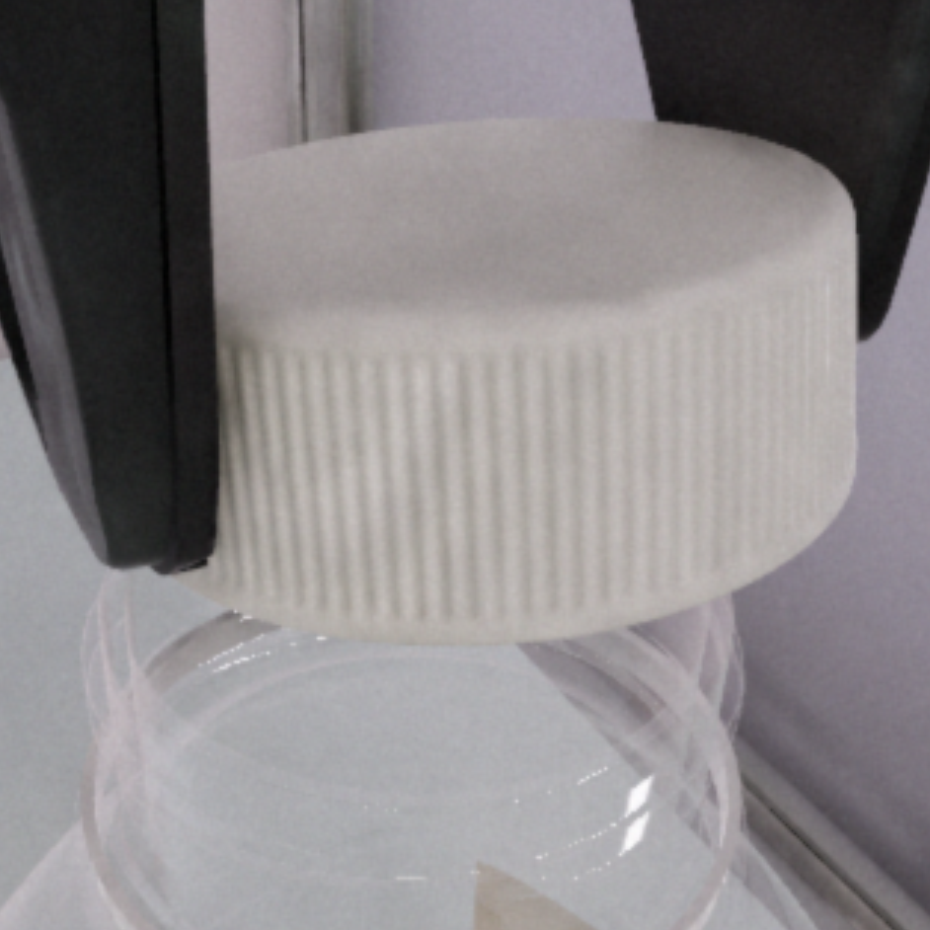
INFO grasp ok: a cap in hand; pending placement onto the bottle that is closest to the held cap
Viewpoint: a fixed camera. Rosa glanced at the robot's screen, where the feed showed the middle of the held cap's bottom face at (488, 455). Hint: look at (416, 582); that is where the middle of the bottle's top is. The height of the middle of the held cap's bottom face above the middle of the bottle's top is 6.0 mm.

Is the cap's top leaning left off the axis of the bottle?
yes

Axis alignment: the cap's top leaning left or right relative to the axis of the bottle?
left

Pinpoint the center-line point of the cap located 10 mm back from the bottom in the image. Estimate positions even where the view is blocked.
(478, 294)

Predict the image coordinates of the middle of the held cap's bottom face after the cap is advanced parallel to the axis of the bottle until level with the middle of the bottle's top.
(485, 538)

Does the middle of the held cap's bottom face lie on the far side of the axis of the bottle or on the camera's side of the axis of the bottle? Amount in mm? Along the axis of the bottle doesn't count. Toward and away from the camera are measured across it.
4.6 mm to the far side

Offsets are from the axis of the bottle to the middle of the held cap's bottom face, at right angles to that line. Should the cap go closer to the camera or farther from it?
Closer

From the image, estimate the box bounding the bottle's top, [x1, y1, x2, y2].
[99, 418, 736, 810]

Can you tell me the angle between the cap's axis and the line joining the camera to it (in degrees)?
65

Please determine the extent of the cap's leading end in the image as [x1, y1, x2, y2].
[125, 330, 854, 649]

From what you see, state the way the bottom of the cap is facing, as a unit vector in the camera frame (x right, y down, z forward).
[0.11, 0.95, 0.28]

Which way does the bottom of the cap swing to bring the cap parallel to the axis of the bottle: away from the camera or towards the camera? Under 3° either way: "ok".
away

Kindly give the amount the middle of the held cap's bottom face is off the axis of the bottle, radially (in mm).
6.1
